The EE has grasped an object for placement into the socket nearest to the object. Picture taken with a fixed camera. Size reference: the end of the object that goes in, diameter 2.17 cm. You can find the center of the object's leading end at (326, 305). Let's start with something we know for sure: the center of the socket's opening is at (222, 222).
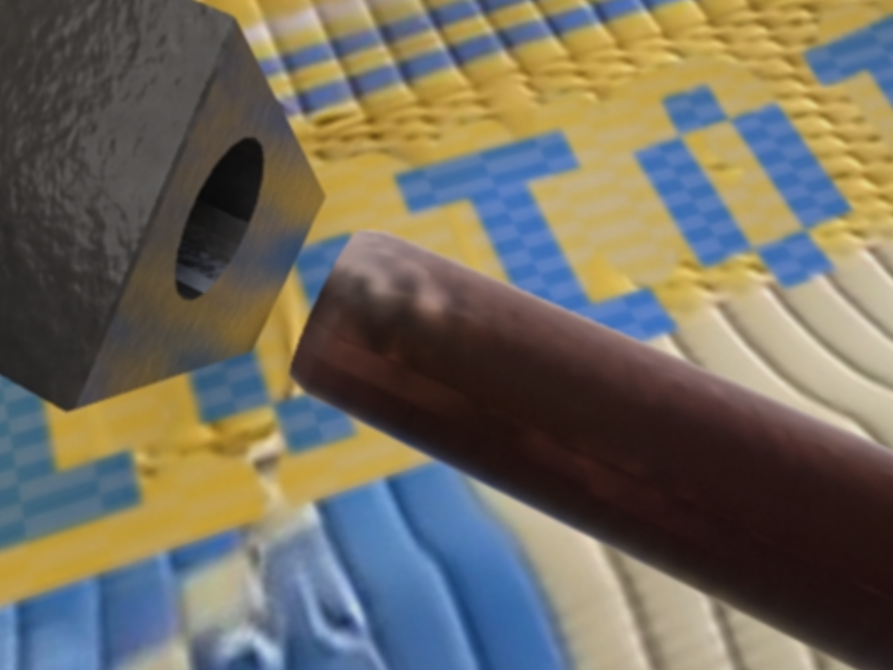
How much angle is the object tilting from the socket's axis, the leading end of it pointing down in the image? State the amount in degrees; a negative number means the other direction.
1
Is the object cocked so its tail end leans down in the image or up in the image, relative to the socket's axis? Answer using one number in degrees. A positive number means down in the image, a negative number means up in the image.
-1
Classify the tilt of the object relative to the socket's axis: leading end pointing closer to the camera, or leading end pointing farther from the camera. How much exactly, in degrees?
Farther, 1°
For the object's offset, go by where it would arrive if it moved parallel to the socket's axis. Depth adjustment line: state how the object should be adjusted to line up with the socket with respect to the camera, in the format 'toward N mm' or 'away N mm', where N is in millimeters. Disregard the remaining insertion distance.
away 11.5 mm
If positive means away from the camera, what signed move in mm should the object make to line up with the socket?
+11.5 mm
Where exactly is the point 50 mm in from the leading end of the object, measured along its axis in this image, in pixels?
(741, 499)
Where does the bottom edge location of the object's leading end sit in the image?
(290, 381)
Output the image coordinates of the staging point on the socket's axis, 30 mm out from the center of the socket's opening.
(406, 311)
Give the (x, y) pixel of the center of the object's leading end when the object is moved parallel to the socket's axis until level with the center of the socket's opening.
(184, 235)
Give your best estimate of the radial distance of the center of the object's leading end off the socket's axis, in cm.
1.21 cm
